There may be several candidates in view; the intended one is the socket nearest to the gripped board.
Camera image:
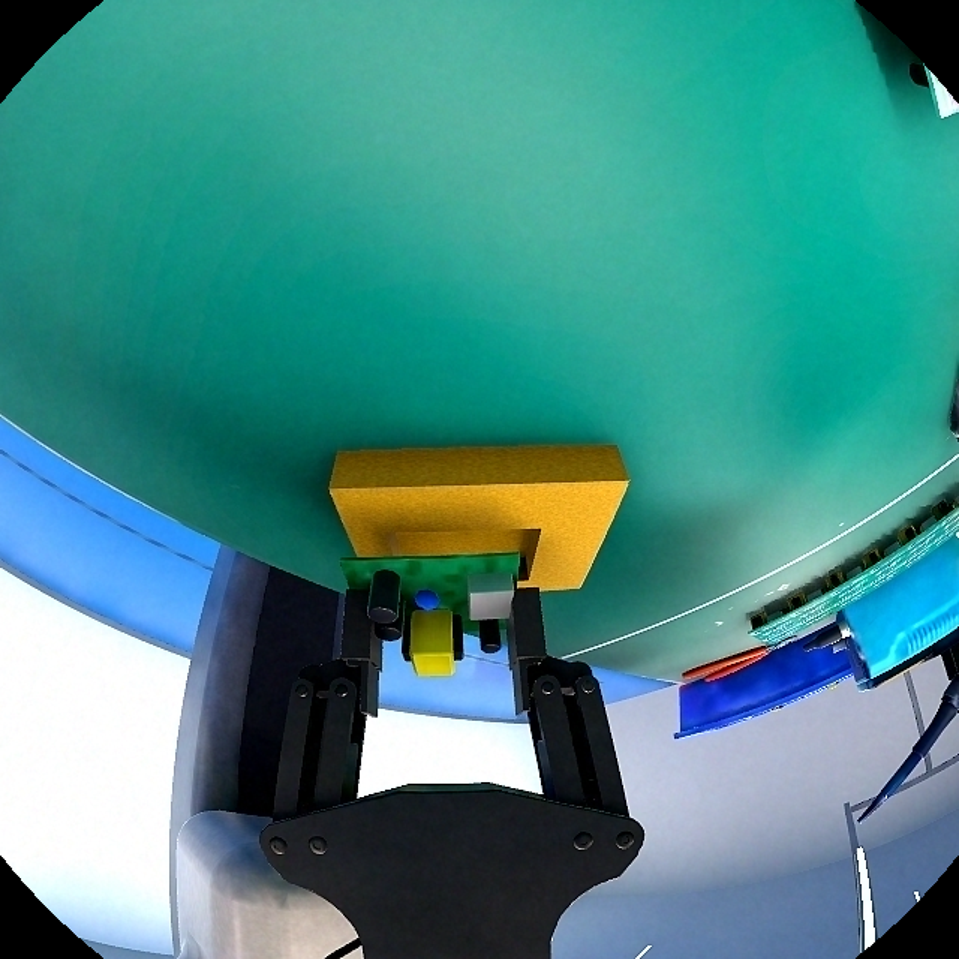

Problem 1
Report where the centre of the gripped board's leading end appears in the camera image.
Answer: x=433, y=596
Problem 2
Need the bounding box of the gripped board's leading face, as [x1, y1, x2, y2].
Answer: [339, 551, 519, 629]
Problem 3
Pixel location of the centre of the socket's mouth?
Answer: x=464, y=560
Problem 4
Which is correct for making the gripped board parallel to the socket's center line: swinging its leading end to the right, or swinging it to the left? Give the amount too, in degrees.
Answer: 0 deg
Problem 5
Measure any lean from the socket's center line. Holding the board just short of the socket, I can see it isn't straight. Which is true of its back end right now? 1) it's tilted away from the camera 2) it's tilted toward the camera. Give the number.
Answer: 2
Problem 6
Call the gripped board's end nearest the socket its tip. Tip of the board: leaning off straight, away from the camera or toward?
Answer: Away
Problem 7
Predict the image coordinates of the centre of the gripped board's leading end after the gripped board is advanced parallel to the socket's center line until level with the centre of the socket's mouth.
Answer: x=434, y=539
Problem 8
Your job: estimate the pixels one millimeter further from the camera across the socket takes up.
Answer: 1.4
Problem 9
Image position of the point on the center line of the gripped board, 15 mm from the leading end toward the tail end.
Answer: x=433, y=640
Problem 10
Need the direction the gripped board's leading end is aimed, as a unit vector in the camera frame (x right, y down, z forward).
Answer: [-0.06, -0.60, 0.80]
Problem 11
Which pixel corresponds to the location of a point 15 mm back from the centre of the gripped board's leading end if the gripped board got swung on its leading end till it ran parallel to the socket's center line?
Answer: x=433, y=644
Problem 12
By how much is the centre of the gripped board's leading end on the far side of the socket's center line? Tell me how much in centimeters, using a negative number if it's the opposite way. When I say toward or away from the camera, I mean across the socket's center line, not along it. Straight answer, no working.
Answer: -1.4
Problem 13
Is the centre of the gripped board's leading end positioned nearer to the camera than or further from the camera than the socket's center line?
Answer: Nearer
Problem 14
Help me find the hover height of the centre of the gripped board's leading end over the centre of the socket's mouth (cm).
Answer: 2.0 cm
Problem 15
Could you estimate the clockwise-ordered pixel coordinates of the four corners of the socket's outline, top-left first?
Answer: x=386, y=532, x=541, y=528, x=528, y=580, x=402, y=584
